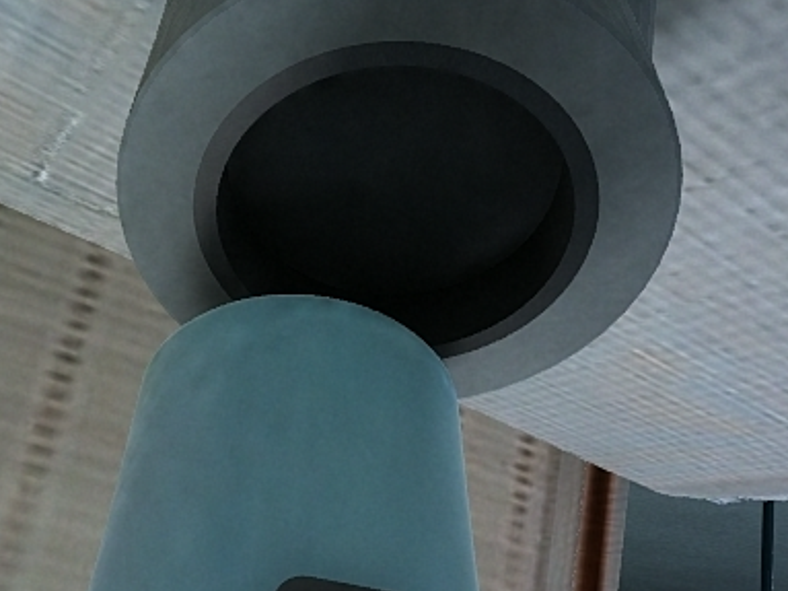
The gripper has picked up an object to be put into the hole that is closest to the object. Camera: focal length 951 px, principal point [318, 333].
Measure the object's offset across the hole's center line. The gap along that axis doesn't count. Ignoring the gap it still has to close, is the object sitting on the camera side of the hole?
No
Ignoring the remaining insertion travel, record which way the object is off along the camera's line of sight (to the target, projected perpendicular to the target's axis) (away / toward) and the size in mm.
Away, 33.1 mm
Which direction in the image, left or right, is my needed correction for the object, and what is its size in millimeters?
Right, 18.3 mm
